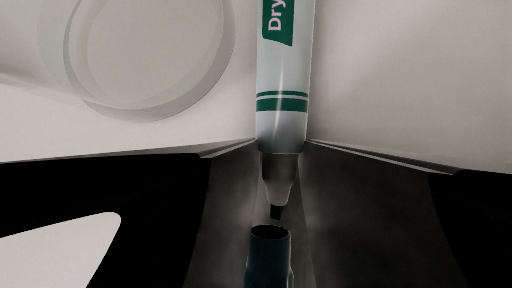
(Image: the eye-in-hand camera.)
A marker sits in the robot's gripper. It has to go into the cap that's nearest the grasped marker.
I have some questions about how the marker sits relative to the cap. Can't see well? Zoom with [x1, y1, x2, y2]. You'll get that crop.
[210, 110, 370, 270]
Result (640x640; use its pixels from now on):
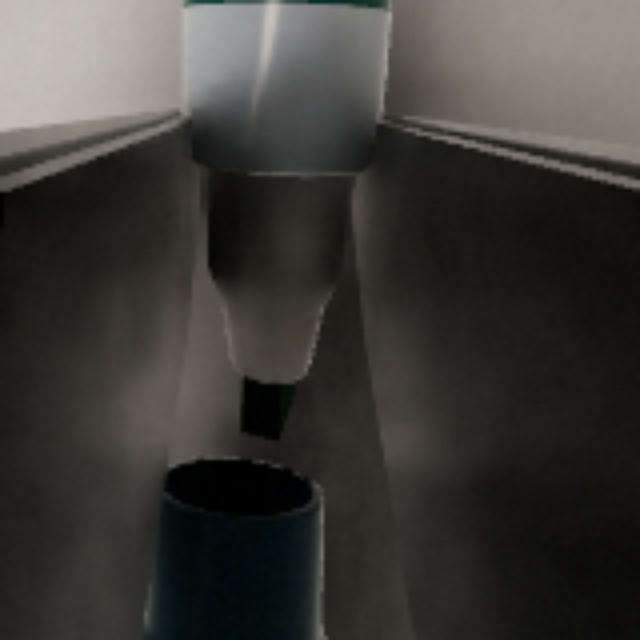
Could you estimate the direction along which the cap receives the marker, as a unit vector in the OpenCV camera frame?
[-0.05, 0.99, -0.11]
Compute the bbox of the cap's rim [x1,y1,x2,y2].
[160, 459, 314, 516]
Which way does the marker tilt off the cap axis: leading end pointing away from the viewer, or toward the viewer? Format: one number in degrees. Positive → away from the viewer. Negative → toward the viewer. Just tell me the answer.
11.5
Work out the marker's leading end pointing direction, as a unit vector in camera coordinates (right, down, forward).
[-0.03, 1.00, 0.09]
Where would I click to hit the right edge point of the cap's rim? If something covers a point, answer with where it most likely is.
x=314, y=491
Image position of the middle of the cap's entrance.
x=236, y=484
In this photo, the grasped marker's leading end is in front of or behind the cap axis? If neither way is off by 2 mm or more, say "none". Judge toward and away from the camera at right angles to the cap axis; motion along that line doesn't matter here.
Behind
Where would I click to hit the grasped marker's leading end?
x=264, y=429
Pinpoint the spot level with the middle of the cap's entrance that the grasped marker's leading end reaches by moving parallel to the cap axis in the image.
x=263, y=472
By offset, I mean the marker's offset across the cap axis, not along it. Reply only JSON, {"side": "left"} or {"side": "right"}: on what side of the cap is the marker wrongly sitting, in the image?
{"side": "right"}
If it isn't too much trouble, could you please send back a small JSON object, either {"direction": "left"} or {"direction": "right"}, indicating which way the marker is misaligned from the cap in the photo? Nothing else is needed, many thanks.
{"direction": "right"}
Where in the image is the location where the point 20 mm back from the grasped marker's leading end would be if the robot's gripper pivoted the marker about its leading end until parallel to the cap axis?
x=272, y=197
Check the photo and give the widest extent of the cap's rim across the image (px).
154
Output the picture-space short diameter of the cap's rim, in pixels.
56
